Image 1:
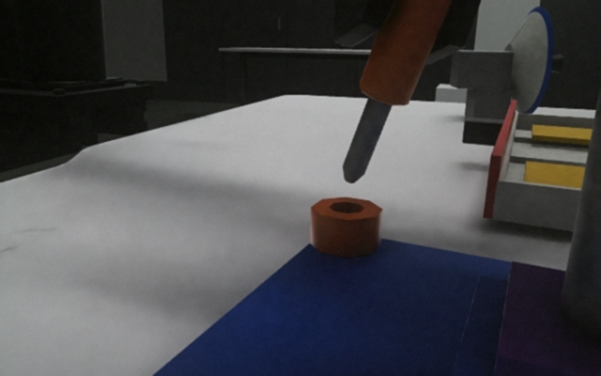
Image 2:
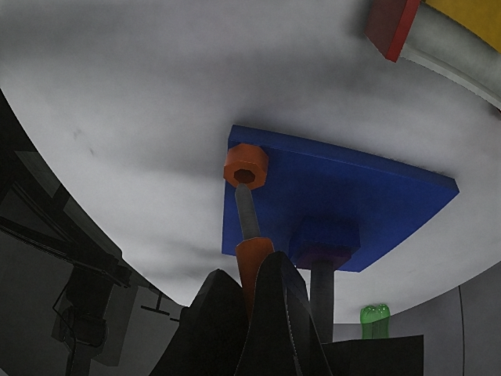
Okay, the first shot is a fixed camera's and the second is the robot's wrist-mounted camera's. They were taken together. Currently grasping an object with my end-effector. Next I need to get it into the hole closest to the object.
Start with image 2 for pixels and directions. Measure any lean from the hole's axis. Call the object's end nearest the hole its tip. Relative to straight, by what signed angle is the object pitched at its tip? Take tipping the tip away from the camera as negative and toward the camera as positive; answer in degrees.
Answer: +3°
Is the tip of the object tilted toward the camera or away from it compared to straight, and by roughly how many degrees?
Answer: Toward the camera, 3°
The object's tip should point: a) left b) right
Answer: b
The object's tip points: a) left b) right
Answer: a
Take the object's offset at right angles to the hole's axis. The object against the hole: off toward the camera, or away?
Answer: toward the camera
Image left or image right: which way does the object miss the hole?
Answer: Image left
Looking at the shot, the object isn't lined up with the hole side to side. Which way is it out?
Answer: Left
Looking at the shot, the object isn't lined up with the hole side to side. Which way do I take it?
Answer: Right
